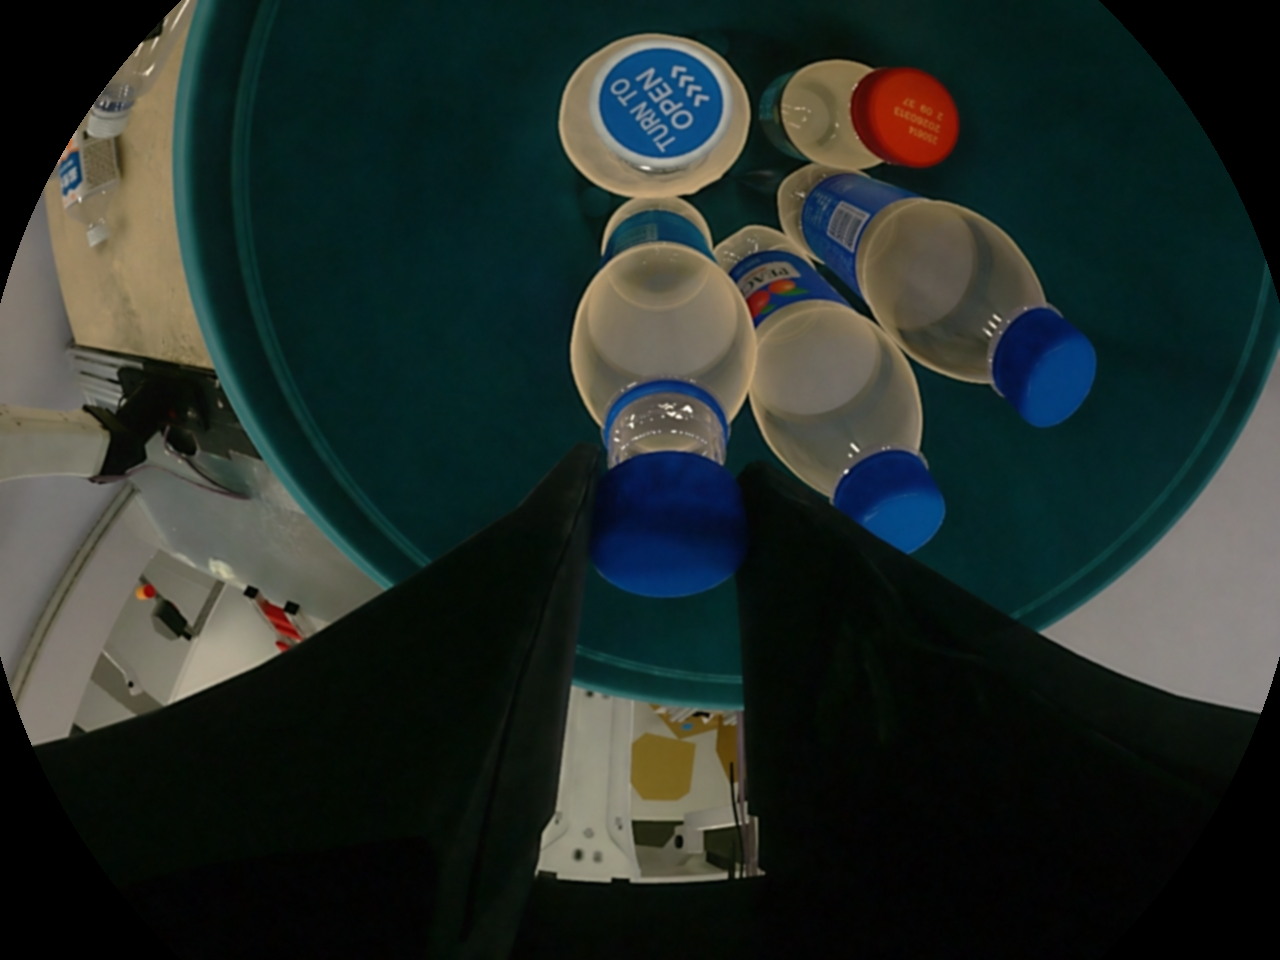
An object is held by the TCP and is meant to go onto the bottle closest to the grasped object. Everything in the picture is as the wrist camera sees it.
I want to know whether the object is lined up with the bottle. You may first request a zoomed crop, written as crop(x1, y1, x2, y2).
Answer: crop(530, 370, 750, 590)
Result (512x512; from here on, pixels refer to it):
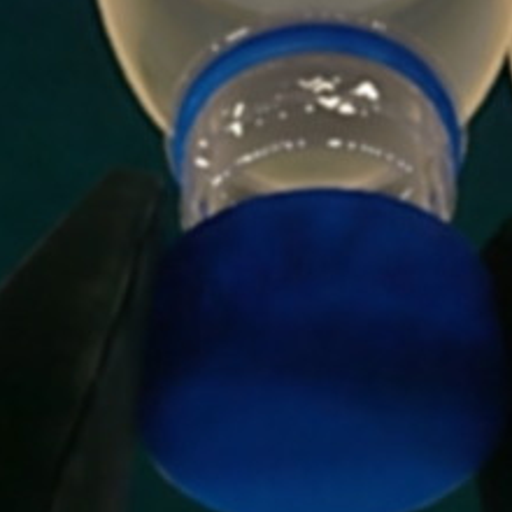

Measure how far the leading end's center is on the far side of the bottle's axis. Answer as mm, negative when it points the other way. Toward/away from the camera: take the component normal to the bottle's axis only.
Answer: -2.1

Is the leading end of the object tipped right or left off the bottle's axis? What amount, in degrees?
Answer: 1° left

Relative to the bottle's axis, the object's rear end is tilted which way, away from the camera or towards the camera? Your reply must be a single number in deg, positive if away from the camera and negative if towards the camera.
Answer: 1

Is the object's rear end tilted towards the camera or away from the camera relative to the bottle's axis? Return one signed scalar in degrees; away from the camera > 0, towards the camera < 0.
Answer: 1

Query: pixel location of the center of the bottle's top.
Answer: (319, 240)

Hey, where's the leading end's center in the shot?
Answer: (318, 319)

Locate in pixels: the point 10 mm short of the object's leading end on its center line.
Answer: (322, 411)

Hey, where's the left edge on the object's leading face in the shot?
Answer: (143, 326)

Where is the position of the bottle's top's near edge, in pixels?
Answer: (316, 135)

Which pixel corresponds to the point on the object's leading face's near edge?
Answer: (313, 184)

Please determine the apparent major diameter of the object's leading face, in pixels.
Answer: 351

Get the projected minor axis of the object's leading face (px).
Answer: 239

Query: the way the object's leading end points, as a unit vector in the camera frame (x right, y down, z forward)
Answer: [0.00, -0.70, 0.72]

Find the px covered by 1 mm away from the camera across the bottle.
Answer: 7.7

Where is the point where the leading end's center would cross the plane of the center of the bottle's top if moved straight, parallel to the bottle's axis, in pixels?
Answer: (315, 224)

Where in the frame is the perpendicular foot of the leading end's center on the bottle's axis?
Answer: (323, 335)
